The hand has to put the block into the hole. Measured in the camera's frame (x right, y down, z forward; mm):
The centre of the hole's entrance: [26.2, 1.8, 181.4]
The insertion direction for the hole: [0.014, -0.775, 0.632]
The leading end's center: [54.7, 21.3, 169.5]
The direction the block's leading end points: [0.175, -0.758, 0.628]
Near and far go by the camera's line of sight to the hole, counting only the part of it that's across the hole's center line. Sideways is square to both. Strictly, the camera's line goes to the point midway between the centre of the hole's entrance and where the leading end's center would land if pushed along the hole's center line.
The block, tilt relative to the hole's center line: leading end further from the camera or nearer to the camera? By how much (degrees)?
Further, 2.8°

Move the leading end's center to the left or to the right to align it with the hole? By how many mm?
Left, 27.0 mm

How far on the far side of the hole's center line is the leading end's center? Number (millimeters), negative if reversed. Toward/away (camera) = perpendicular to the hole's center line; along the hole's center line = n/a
10.6

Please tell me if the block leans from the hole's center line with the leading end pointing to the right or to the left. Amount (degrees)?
Right, 8.8°
